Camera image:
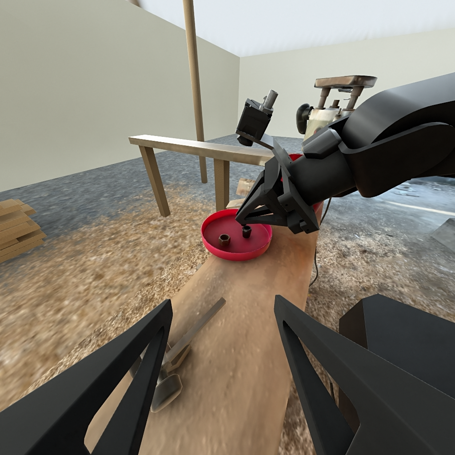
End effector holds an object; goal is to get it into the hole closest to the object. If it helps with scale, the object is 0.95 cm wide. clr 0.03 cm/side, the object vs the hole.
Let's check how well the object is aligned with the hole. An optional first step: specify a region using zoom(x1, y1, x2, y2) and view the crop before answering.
zoom(190, 190, 290, 290)
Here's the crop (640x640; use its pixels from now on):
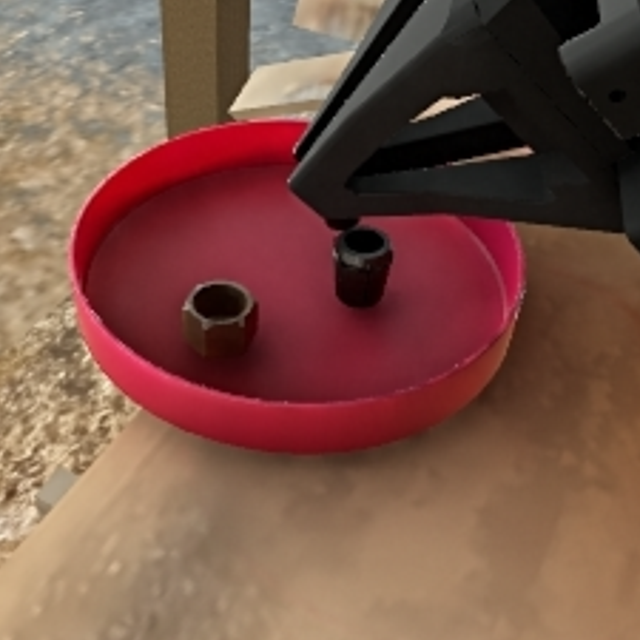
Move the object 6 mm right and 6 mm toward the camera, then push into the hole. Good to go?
Not yet. Tilt the object's top 13 degrees right and 11 degrees away from the camera, pivoting on its lower end. Then make that move, and push it straight in.
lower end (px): (343, 218)
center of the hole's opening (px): (364, 241)
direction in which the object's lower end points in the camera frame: [0.24, 0.65, 0.72]
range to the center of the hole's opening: 25.4 cm
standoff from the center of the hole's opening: 2 mm
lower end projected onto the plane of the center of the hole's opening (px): (342, 225)
